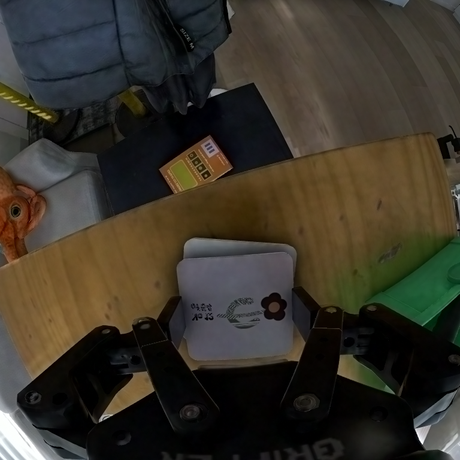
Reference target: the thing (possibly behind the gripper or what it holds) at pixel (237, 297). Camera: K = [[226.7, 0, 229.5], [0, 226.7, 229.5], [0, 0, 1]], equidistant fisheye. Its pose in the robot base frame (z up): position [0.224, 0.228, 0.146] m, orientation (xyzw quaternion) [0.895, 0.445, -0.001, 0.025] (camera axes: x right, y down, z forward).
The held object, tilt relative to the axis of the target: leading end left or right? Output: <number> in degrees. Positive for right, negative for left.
-1

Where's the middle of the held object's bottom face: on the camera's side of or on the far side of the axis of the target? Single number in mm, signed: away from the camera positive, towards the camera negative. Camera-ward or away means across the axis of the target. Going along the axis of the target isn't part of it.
7.6

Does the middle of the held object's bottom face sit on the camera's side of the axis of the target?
No

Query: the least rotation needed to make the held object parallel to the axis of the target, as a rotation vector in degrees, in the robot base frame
[0, -1, 0]

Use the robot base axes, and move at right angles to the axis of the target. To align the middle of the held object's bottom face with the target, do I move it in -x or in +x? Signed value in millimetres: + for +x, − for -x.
-6.2

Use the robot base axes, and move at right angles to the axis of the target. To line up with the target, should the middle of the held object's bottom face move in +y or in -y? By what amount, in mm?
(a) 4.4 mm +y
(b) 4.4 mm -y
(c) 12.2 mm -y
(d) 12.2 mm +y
a

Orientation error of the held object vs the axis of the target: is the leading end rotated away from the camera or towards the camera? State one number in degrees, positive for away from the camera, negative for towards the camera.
0

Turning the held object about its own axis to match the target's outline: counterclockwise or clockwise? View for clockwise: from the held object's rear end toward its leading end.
Clockwise

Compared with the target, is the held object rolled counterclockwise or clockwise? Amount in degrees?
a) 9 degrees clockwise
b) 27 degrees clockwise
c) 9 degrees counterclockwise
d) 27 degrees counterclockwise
c

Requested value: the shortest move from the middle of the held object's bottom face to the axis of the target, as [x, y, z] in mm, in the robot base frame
[-6.2, 4.4, 0.0]

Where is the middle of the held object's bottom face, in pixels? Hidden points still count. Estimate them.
x=237, y=310

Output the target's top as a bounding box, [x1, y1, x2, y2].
[180, 236, 299, 347]

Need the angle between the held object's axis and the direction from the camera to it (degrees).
23

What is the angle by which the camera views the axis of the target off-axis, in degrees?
20

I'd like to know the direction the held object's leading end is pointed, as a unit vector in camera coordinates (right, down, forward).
[0.01, -0.05, 1.00]

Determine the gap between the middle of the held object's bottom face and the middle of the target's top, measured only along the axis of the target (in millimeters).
2.4

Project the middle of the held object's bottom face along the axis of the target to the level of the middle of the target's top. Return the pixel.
x=237, y=308
